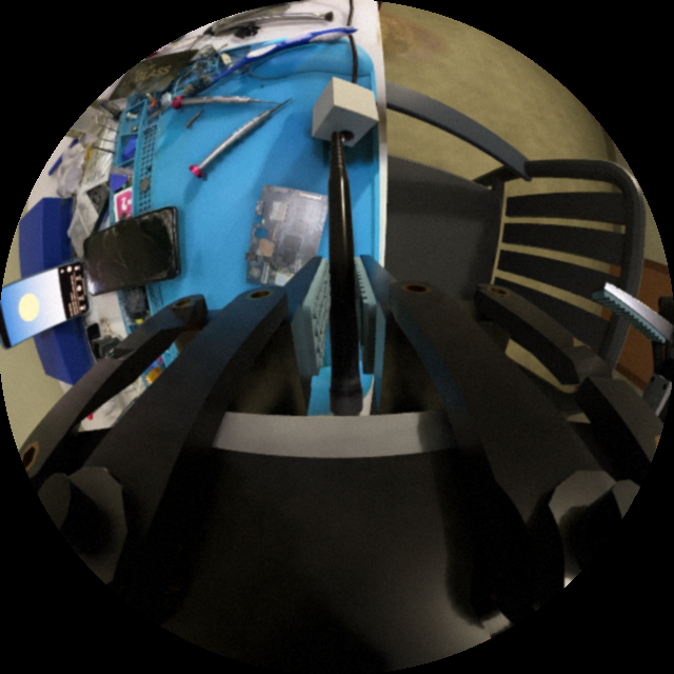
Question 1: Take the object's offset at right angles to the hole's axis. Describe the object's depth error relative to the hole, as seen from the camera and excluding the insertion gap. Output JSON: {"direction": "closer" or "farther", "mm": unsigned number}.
{"direction": "closer", "mm": 6}
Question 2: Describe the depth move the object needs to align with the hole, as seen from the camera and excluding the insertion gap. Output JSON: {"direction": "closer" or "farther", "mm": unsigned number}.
{"direction": "farther", "mm": 6}
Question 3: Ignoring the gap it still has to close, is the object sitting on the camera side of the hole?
Yes
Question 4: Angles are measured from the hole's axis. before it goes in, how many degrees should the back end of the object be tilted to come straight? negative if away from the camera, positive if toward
-4.2°
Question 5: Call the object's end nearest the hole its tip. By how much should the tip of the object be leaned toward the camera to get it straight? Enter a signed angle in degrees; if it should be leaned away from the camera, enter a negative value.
4.2°
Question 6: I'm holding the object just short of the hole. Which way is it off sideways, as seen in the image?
Left.
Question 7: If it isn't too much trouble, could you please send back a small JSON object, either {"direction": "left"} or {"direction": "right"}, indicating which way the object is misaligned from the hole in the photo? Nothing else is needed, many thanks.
{"direction": "left"}
